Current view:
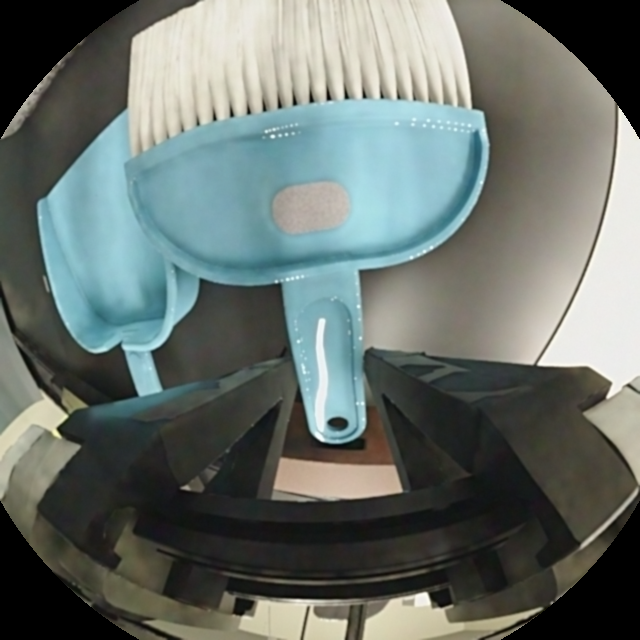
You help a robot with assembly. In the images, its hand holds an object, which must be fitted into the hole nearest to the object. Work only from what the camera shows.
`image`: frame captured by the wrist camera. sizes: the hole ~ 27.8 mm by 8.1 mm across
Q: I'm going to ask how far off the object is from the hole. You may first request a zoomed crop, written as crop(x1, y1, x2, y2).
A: crop(210, 220, 500, 510)
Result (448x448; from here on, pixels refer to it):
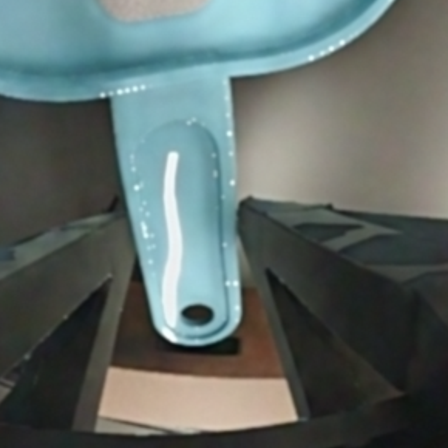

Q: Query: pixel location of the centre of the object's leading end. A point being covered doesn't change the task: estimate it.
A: (198, 338)

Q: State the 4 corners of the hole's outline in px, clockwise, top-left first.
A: (161, 332), (239, 337), (238, 356), (157, 351)

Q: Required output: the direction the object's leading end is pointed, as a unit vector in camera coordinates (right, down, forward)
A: [0.10, 0.90, 0.43]

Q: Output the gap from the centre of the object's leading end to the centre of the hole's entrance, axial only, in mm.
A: 7.0

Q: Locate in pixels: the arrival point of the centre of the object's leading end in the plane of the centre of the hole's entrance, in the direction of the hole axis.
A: (199, 348)

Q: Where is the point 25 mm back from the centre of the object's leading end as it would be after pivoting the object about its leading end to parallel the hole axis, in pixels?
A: (195, 290)

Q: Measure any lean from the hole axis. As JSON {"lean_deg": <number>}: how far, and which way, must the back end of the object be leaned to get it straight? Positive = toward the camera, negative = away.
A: {"lean_deg": 4}

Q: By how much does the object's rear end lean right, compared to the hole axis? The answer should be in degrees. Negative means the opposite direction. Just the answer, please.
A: -1

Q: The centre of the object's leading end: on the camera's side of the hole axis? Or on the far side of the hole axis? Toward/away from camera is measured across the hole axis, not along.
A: camera's side

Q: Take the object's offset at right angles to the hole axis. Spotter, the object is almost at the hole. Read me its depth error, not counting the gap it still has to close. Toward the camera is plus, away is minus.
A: +1.7 mm

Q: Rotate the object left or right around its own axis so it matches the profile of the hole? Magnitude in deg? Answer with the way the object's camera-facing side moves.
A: 9 degrees left

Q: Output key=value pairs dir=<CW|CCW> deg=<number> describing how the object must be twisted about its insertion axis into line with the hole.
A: dir=CW deg=9
